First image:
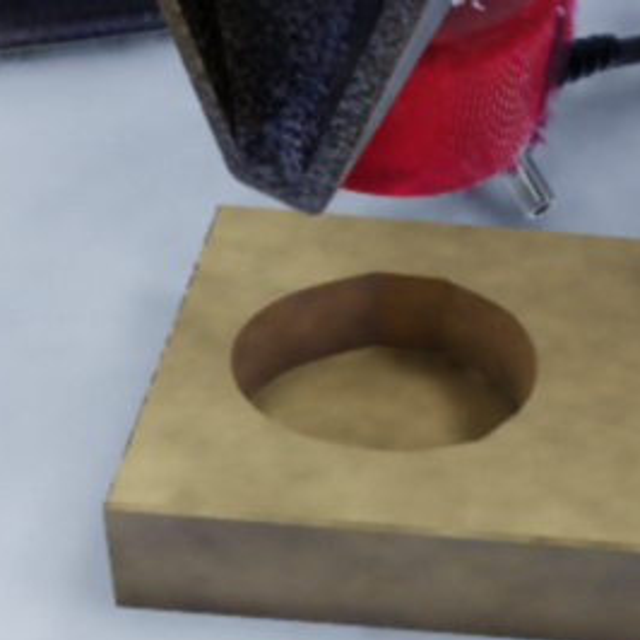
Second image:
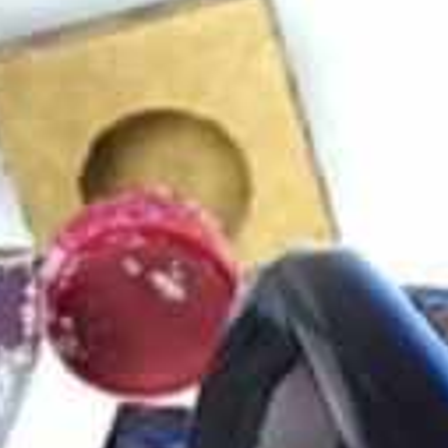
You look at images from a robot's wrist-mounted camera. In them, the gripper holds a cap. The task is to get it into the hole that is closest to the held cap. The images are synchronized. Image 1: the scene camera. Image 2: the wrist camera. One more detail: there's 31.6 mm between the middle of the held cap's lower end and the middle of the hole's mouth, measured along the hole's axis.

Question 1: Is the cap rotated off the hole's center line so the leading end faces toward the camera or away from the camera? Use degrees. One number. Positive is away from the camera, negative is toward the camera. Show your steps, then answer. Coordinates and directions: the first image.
If it were straight, the cap would be seen about 64° from end-on
It's seen about 52° from end-on
Its rear end leans 64 - 52 = 12° toward the camera, so its leading end points away from the camera
Answer: 12
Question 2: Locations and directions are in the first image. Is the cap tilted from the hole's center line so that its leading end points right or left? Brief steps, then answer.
Leading end at [393, 102]
10 mm back along its center line: [404, 20]
If it were straight, that would be at [395, 9]
The difference has a component of 9.6 px right
At about 10.15 px/mm, that's 9.6 / 10.15 = 0.9 mm
Its rear end leans asin(0.9 / 10) = 5° that way, so its leading end points left
Answer: Left
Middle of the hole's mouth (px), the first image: [389, 356]
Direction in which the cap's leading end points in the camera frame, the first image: [-0.17, 0.61, 0.77]
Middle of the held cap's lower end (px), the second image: [138, 270]
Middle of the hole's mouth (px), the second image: [166, 188]
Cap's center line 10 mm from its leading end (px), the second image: [138, 293]
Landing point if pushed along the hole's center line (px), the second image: [163, 189]
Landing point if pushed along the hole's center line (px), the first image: [389, 353]
